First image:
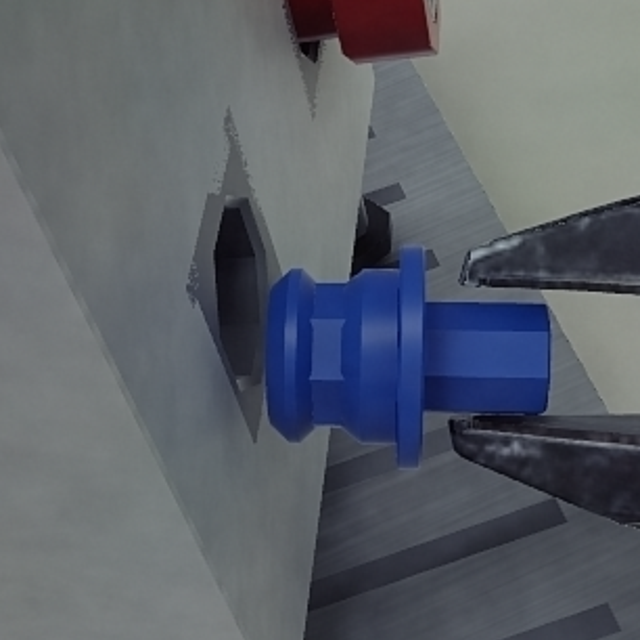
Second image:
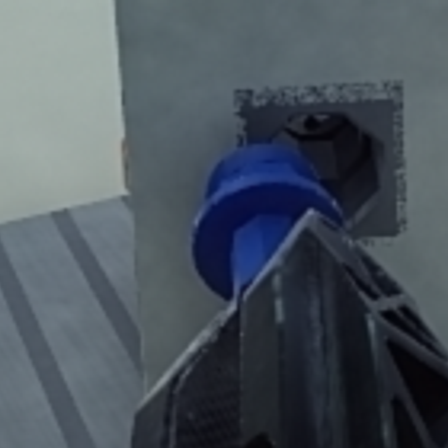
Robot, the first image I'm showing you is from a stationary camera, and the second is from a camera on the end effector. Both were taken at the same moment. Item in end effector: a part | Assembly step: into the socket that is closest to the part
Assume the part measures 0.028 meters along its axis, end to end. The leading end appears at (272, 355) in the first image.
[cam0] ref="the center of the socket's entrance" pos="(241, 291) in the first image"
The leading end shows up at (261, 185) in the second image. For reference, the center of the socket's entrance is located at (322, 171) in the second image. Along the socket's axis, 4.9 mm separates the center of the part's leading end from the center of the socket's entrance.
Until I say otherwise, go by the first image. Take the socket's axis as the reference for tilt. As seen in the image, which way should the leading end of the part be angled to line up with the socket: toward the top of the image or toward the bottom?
bottom

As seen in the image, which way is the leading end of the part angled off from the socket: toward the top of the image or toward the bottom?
top

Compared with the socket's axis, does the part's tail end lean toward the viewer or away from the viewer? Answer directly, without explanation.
Away

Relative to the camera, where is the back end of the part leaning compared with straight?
Away from the camera

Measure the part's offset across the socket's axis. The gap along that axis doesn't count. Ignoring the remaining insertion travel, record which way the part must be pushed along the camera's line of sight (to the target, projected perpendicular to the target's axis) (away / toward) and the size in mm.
Away, 7.0 mm
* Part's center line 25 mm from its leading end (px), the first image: (515, 359)
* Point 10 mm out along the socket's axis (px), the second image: (326, 198)
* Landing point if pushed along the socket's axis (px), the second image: (261, 171)
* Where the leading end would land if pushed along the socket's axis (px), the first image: (227, 357)

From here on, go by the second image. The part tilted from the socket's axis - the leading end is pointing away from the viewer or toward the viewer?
Toward

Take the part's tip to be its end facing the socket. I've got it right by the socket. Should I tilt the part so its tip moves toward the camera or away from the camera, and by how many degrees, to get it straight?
Tip away from the camera, 10°
